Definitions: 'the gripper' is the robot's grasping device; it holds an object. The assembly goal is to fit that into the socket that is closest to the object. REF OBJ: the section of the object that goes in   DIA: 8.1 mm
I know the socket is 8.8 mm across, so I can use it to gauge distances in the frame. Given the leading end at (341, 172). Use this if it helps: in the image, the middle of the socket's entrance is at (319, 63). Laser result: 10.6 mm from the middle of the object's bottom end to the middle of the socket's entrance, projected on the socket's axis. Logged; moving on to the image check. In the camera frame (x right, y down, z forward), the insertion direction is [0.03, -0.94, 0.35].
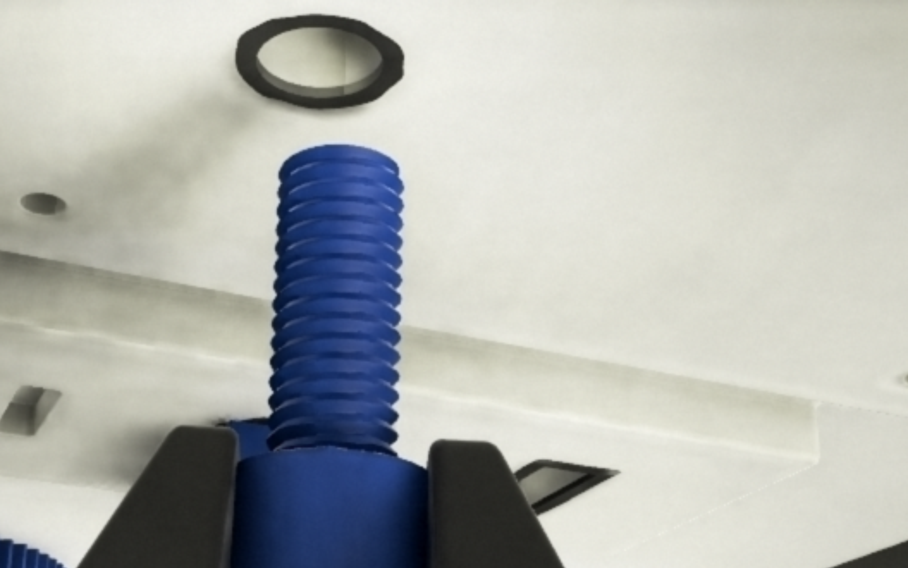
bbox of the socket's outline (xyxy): [255, 27, 382, 97]
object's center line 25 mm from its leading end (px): (328, 549)
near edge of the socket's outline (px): (320, 26)
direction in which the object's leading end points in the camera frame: [0.04, -0.96, 0.29]
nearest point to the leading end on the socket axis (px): (314, 198)
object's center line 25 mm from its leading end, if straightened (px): (330, 544)
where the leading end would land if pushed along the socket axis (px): (345, 34)
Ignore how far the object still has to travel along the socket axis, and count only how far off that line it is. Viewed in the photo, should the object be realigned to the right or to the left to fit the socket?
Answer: Left
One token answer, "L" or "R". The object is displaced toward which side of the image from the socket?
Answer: R
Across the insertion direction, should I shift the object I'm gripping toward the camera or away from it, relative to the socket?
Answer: I should shift it away from the camera.
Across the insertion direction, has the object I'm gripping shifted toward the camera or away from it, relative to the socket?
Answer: It has shifted toward the camera.
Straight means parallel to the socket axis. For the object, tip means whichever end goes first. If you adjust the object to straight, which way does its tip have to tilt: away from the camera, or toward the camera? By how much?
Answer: Away from the camera, 3 degrees
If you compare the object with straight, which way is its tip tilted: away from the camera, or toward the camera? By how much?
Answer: Toward the camera, 3 degrees
